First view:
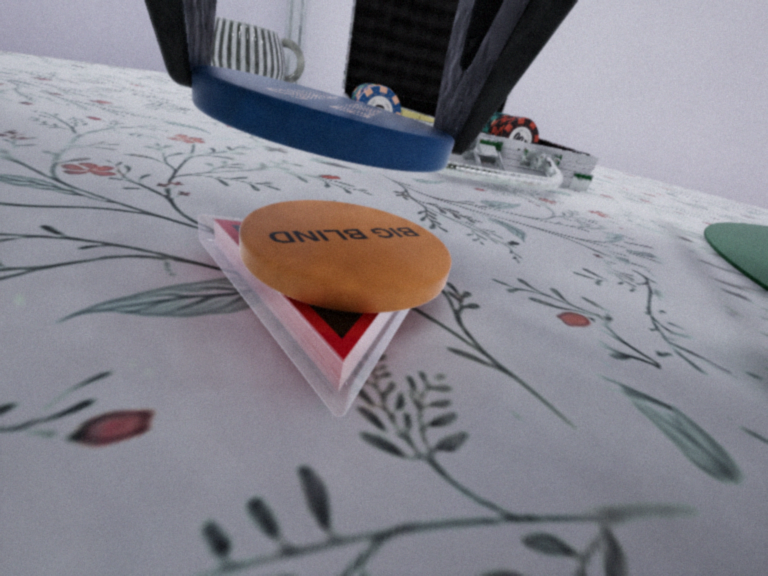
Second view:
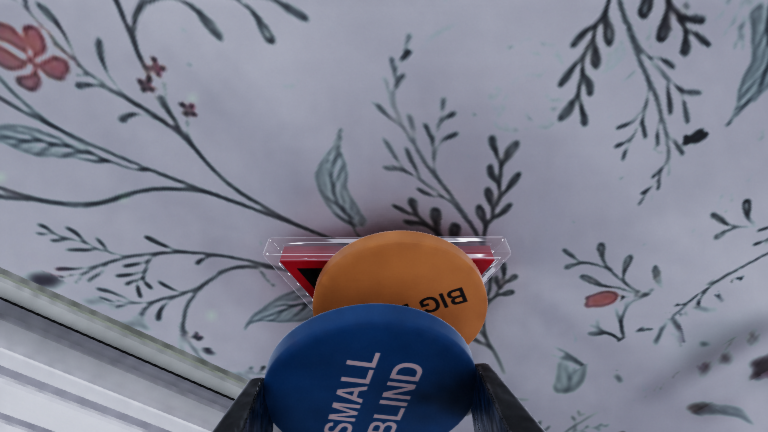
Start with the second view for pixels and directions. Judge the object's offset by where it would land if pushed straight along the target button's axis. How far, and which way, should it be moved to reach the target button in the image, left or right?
7.6 mm right
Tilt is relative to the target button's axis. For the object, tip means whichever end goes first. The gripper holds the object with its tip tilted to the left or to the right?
The tip is tilted to the left.
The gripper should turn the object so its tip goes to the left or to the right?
So the tip goes to the right.
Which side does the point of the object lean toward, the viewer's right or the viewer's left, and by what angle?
The viewer's left, 4°
